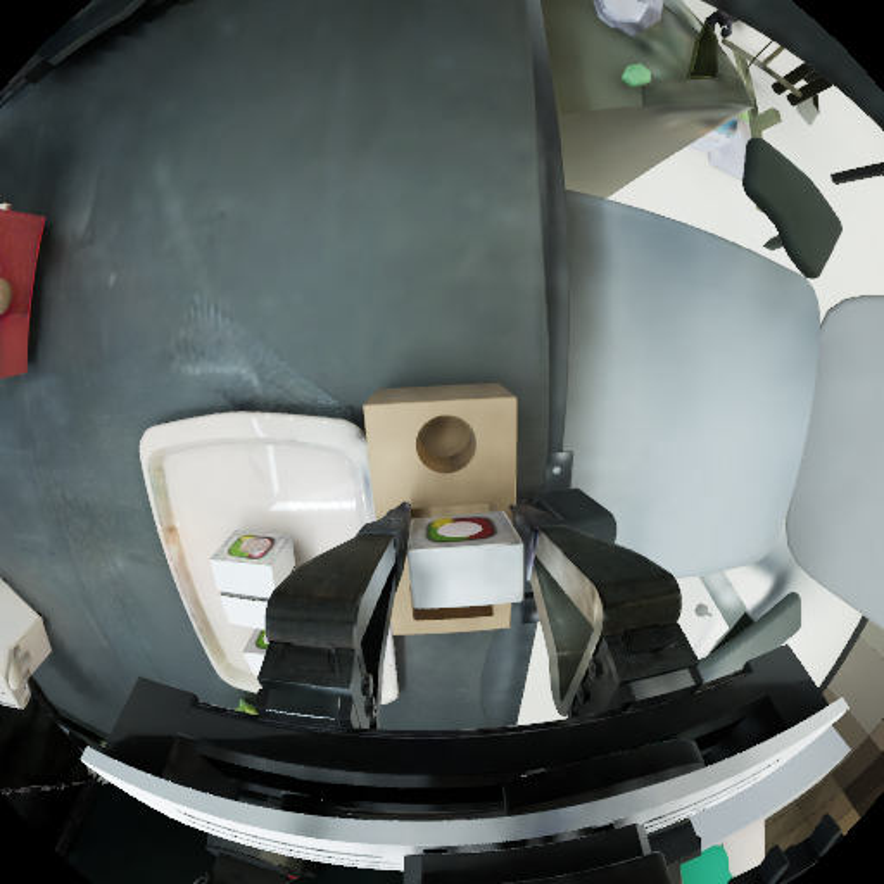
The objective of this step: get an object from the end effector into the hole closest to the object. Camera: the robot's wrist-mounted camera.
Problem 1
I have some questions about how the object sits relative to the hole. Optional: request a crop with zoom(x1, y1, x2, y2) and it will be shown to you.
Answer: zoom(360, 450, 540, 630)
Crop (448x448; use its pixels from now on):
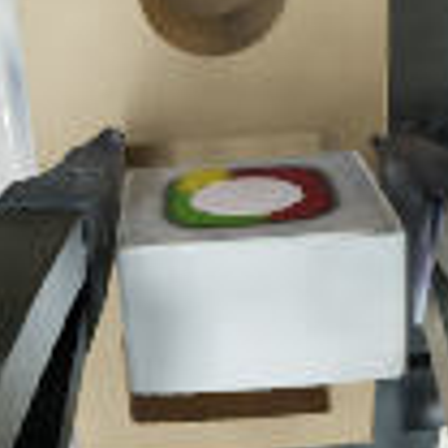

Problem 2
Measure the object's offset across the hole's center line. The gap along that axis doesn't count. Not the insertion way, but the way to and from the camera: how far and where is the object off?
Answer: 2.5 mm too close to the camera

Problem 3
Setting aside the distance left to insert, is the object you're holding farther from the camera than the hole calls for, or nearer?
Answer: Nearer

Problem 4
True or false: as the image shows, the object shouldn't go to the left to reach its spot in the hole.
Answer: False

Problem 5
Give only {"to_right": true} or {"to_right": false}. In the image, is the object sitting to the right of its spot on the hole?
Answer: {"to_right": true}

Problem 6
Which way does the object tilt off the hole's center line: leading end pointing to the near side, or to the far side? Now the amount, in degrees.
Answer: far side, 9°

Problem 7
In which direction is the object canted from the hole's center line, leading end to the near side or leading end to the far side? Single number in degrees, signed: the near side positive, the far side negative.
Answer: -9

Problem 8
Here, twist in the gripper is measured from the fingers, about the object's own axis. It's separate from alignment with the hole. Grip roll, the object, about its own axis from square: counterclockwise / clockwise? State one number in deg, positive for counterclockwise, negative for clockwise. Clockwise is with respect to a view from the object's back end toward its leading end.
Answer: +4
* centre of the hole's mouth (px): (222, 201)
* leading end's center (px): (245, 219)
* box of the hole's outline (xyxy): [100, 131, 338, 265]
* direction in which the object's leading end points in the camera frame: [-0.02, -0.12, 0.99]
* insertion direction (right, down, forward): [-0.03, -0.27, 0.96]
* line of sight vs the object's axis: 21°
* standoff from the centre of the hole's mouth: 11.4 mm
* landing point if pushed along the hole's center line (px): (241, 186)
